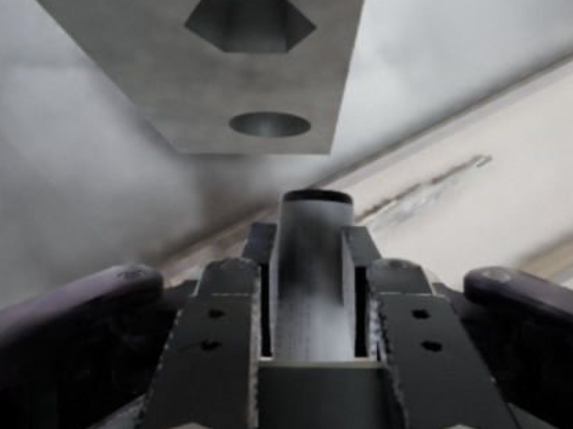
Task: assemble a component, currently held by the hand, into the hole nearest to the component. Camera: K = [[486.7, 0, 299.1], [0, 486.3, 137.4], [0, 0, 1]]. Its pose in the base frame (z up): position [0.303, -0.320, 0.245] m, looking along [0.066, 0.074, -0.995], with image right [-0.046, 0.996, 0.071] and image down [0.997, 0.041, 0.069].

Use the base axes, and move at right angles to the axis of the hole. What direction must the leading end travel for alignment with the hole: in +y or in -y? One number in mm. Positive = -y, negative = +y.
15.8
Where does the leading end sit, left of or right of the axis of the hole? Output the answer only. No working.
right
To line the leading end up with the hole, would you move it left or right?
left
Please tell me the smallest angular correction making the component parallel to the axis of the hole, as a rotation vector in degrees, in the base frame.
[0, 0, 1]
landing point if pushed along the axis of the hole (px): [317, 118]
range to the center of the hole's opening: 17.2 cm
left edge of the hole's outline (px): [228, 124]
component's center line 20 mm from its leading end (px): [315, 258]
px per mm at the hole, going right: 2.8
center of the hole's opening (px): [269, 125]
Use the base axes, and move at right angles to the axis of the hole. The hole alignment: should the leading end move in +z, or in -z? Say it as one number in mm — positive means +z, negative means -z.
-9.6
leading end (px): [317, 194]
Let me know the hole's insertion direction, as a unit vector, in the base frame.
[-0.94, 0.00, -0.35]
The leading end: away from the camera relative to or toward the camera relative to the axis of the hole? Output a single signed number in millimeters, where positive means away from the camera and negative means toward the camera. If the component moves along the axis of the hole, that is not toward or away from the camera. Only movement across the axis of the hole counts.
-9.2
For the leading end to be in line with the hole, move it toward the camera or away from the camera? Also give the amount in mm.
9.2 mm away
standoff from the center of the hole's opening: 25.8 mm
